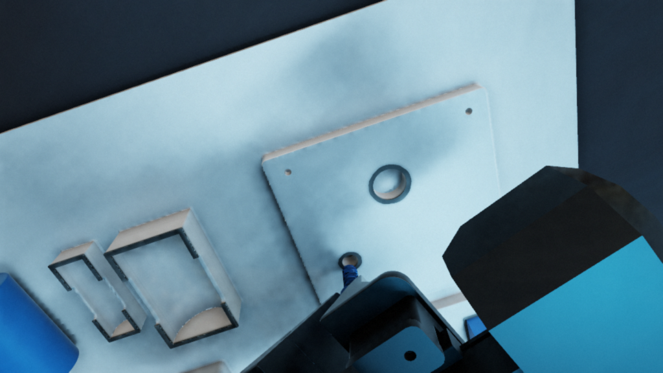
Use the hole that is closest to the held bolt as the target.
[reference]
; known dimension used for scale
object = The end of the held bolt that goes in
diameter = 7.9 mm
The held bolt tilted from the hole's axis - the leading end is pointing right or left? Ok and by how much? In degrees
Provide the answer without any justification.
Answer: Right, 4°

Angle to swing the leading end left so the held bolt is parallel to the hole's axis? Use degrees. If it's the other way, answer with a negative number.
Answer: 4

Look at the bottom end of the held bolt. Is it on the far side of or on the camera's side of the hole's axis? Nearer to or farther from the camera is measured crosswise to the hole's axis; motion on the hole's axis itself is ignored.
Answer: Far side

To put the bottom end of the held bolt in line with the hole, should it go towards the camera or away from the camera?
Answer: Towards

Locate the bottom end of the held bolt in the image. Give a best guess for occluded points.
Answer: (349, 270)

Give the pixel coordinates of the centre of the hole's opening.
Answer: (350, 261)

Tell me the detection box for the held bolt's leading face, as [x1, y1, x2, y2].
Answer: [342, 264, 357, 277]

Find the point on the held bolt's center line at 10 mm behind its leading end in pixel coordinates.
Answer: (351, 282)

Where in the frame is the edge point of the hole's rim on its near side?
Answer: (348, 255)

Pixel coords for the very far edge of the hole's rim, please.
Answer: (351, 267)

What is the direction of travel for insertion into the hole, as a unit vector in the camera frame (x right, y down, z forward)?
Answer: [-0.11, -0.42, 0.90]

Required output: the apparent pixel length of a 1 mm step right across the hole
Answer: 1.8

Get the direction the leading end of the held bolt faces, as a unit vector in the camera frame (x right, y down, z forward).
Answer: [-0.03, -0.38, 0.93]

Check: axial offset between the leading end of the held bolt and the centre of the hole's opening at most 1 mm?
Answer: No

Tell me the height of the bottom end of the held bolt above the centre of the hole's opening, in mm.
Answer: 5.7 mm

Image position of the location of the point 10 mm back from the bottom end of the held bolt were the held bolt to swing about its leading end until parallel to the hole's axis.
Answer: (352, 282)

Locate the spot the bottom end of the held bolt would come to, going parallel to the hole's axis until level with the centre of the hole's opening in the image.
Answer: (348, 264)
